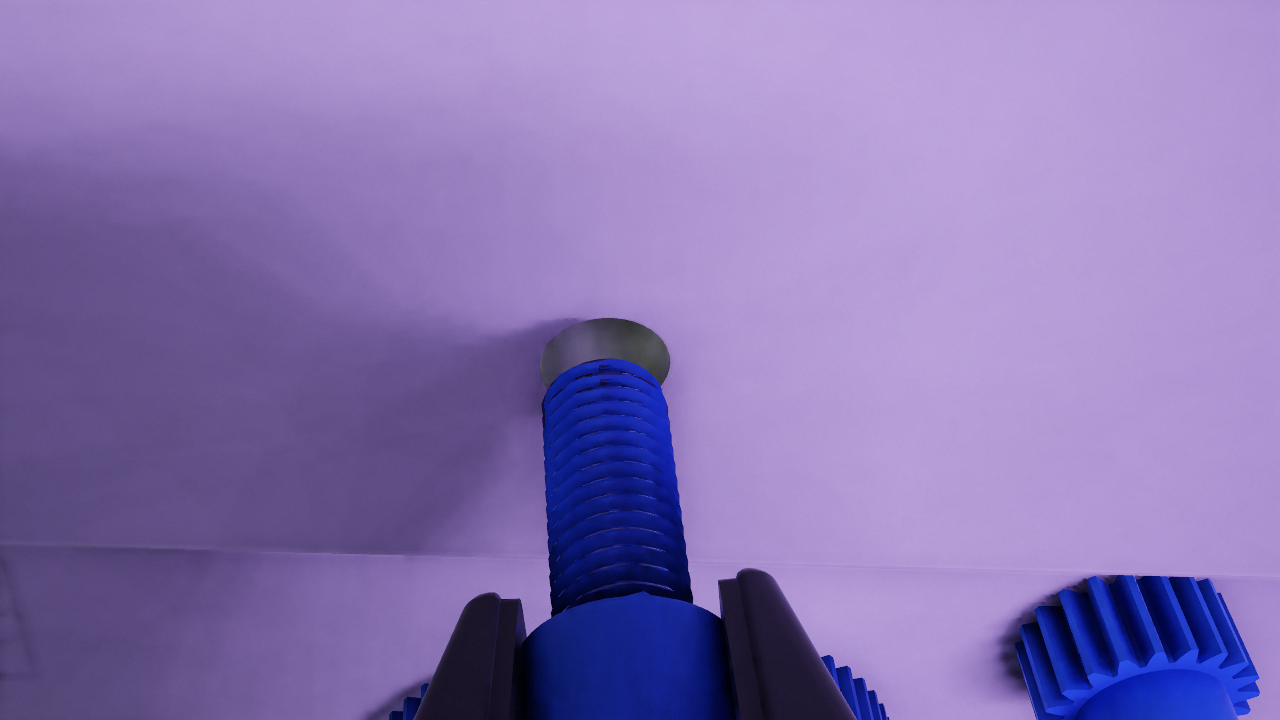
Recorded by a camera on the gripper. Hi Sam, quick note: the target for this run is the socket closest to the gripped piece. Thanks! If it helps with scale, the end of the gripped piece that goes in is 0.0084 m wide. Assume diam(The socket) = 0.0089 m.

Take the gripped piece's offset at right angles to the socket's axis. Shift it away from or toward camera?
Away
